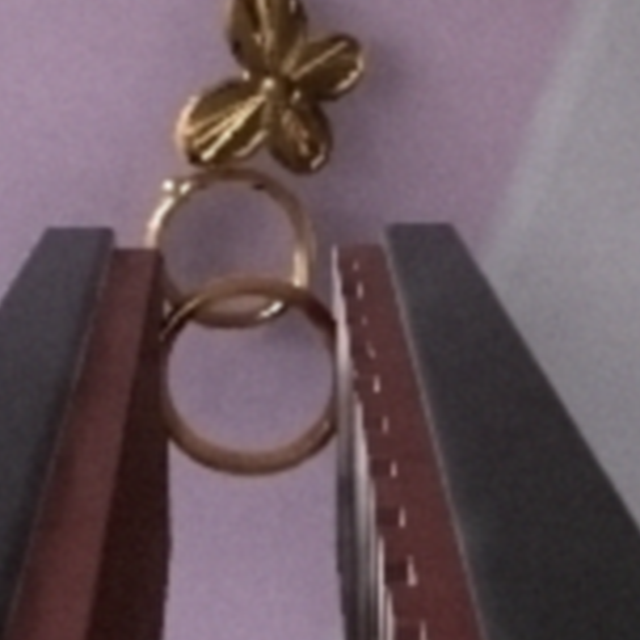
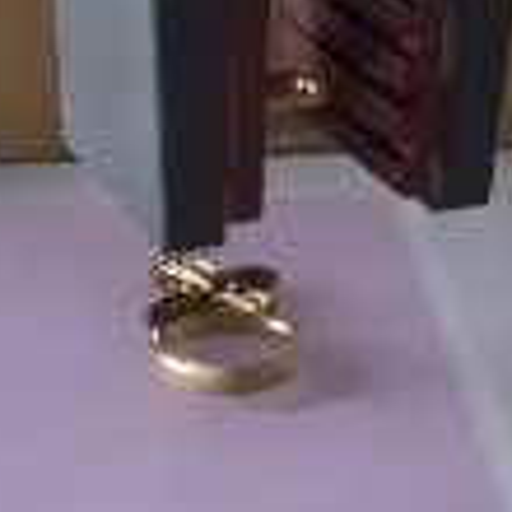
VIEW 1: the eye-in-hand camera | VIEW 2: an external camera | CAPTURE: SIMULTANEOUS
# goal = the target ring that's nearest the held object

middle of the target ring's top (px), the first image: (225, 250)
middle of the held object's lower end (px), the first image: (255, 366)
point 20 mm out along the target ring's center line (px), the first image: (217, 340)
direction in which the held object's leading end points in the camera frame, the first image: [0.03, -0.15, 0.99]
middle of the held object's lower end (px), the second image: (260, 119)
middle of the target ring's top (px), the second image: (225, 338)
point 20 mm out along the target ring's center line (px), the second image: (223, 103)
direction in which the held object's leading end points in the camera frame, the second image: [-0.02, 0.95, 0.30]
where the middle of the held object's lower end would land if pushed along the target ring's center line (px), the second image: (260, 343)
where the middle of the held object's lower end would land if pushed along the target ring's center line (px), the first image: (256, 276)
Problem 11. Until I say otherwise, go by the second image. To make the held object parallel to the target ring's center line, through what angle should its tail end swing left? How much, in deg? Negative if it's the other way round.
0
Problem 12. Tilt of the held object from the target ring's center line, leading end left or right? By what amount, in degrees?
0°
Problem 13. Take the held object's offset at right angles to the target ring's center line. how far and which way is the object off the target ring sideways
3 mm right
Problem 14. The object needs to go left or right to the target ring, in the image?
Left
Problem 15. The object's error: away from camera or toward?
Toward the camera.
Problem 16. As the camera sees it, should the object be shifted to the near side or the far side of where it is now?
the far side
